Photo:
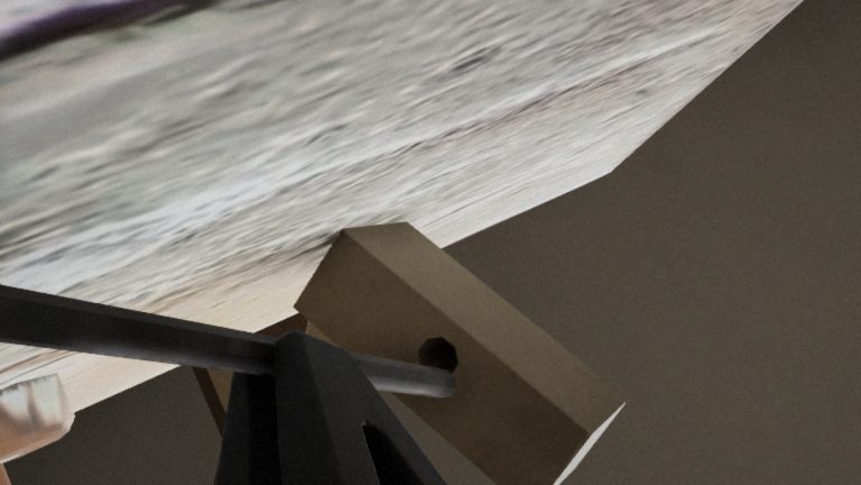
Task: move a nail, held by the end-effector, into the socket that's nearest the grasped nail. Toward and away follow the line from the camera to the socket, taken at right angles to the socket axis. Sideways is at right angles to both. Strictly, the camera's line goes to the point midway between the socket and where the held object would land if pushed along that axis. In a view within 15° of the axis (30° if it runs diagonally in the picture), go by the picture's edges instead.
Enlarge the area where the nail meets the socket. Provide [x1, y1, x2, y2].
[330, 265, 550, 485]
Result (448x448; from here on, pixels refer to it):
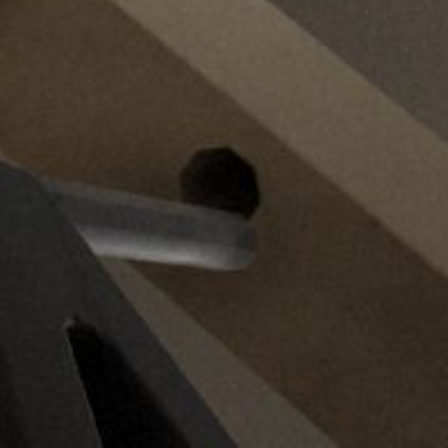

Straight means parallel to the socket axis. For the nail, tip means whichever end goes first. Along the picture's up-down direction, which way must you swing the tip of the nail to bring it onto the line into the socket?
Upward

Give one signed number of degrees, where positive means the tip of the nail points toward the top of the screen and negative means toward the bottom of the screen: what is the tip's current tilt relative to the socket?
-14

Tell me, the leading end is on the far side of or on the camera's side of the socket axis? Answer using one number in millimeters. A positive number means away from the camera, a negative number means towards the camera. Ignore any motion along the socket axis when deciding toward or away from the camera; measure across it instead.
-4.6
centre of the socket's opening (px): (219, 190)
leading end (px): (234, 242)
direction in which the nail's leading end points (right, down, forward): [0.41, 0.19, 0.89]
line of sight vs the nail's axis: 24 degrees
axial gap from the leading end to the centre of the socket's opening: 11.6 mm
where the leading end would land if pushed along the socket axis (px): (279, 219)
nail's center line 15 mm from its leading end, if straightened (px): (167, 276)
